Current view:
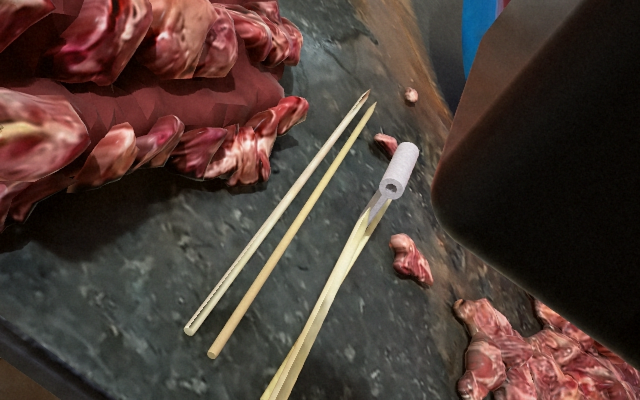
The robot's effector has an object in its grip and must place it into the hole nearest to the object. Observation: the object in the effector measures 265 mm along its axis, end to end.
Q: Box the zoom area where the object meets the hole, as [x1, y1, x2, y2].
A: [310, 160, 410, 260]
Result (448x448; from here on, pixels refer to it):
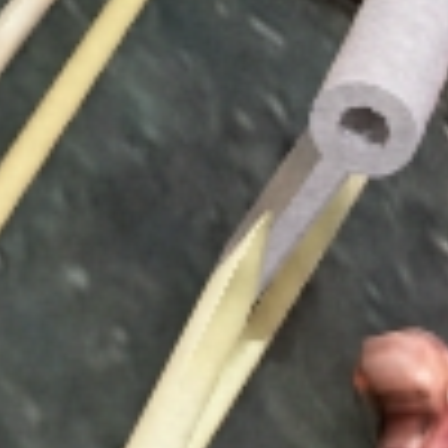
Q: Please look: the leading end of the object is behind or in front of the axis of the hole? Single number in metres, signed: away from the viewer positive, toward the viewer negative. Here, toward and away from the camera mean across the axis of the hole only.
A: 0.0017
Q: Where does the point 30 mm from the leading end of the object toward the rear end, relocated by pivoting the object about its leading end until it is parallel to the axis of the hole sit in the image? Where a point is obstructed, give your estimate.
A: (184, 389)
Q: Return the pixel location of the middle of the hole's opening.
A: (363, 129)
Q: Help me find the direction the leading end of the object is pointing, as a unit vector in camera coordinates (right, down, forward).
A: [0.30, -0.47, 0.83]
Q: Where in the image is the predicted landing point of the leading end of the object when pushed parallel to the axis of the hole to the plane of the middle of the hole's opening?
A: (312, 121)
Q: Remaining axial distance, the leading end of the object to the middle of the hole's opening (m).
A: 0.0180 m
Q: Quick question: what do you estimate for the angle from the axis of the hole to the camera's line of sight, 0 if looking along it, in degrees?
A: 33.7°
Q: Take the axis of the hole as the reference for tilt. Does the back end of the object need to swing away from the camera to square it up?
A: Yes
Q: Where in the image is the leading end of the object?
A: (268, 213)
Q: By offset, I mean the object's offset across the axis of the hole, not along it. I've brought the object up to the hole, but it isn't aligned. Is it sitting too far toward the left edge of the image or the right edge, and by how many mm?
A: The left edge, 5.1 mm
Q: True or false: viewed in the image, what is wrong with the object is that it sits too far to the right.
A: False
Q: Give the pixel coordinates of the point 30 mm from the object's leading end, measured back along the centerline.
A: (192, 371)
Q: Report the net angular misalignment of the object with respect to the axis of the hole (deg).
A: 4.3°
